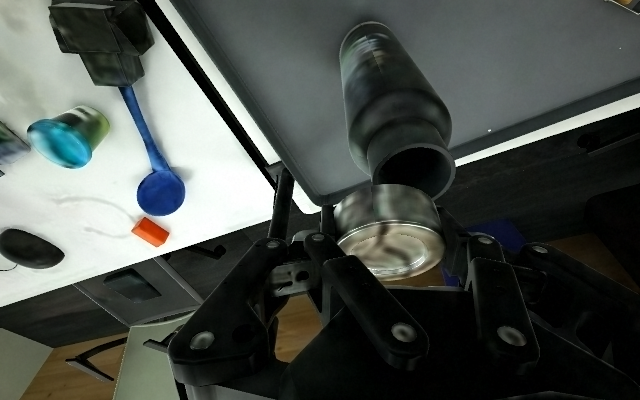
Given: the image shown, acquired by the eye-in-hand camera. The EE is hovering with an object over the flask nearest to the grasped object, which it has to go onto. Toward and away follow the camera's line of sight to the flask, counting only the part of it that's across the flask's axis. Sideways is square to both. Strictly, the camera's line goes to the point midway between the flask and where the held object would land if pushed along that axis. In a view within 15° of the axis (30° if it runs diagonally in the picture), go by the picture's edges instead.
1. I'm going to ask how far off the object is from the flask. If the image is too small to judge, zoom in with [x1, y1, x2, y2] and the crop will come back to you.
[310, 60, 550, 300]
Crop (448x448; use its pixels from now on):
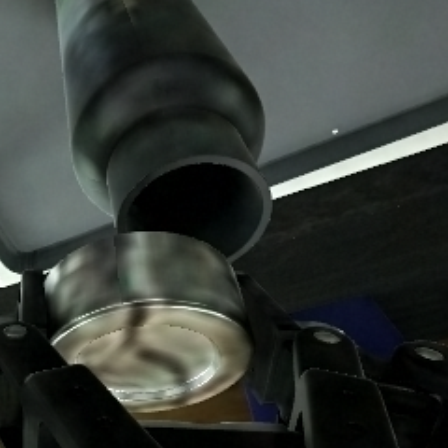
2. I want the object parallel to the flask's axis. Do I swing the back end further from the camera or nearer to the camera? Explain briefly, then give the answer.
Leading end at [135, 297]
20 mm back along its center line: [144, 355]
If it were straight, that would be at [146, 350]
The difference has a component of 5.2 px further from the camera
At about 2.38 px/mm, that's 5.2 / 2.38 = 2.2 mm
Its back end leans asin(2.2 / 20) = 6° that way, so its leading end points nearer to the camera
Final answer: nearer
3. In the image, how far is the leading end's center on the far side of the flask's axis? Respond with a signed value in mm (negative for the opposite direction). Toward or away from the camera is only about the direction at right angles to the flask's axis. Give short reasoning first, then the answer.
Leading end at [135, 297], flask at [192, 221]
Gap along the axis ≈ 24.3 mm
Pushed straight on, it lands at [124, 244]
Its miss has a component of 4.0 px further from the camera
Scale that way ≈ 2.37 px/mm
Offset = 4.0 / 2.37 = 1.7 mm
Final answer: +1.7
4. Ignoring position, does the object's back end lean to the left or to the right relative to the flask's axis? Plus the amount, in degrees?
3 deg left
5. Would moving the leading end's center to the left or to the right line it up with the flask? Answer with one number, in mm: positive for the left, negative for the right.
-22.3
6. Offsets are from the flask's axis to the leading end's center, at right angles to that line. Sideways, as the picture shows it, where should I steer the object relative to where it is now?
Further right
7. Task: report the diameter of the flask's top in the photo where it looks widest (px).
162
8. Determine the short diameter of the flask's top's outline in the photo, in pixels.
117
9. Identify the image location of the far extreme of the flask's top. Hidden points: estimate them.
[204, 274]
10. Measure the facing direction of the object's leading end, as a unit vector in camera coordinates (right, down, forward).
[0.03, -0.75, 0.66]
